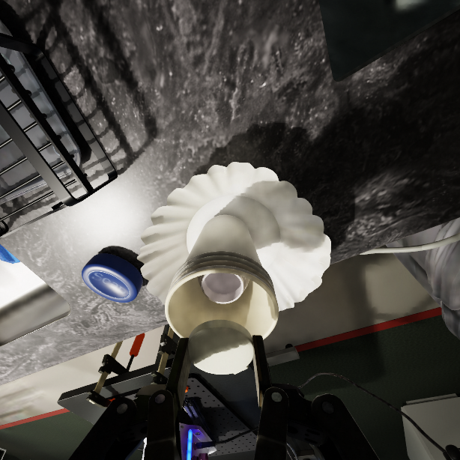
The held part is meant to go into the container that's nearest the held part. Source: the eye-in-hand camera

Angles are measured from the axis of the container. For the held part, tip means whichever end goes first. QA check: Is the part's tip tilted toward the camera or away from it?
The tip is tilted 6° away from the camera.
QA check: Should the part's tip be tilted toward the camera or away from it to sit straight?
The tip should be tilted 6° toward the camera.
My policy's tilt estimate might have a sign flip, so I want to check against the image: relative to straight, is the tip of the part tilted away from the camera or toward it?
The tip is tilted away from the camera.
